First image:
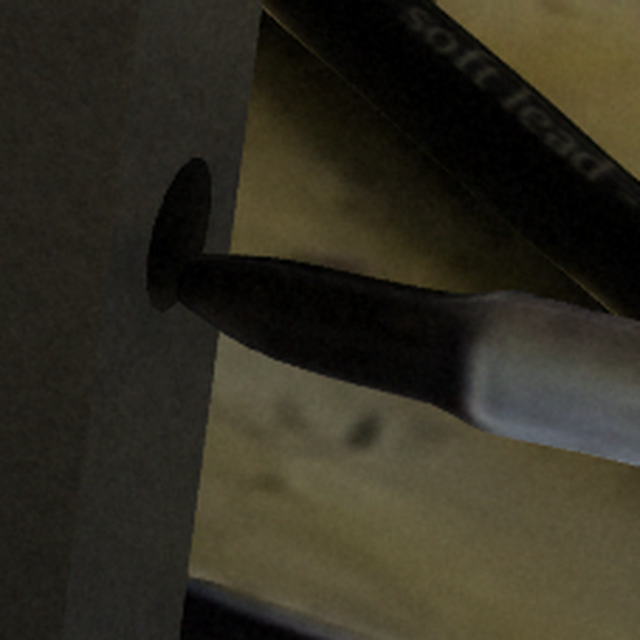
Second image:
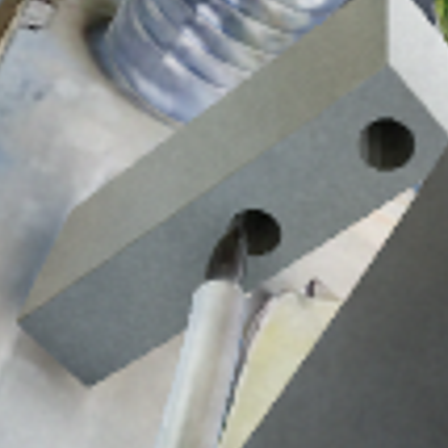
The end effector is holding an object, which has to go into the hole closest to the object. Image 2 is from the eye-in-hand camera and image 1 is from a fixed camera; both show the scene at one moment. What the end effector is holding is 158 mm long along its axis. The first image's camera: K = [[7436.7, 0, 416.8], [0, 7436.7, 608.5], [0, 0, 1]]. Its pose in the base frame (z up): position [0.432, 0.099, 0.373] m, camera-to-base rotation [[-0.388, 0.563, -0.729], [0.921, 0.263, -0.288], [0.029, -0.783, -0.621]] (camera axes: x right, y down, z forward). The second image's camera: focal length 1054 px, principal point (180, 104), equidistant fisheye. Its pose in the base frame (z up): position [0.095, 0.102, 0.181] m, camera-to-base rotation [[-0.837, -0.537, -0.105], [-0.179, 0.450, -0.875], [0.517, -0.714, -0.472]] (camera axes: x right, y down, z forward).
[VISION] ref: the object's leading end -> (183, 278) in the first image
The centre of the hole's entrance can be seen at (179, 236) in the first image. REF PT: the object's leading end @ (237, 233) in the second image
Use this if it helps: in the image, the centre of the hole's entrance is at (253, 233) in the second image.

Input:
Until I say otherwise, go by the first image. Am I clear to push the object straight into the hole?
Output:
No. Move the object 2.7 mm toward the top of the picture and 1.6 mm away from the viewer. Then push it straight in.
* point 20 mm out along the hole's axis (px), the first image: (444, 308)
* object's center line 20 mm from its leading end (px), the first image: (448, 351)
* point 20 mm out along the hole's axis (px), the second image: (240, 293)
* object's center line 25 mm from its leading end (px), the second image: (217, 309)
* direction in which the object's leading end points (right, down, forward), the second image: [0.18, -0.44, 0.88]
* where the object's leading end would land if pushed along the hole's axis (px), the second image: (238, 229)
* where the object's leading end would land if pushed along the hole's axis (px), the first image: (161, 272)

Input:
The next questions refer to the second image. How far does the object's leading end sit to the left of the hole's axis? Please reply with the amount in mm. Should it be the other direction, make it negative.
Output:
3.2
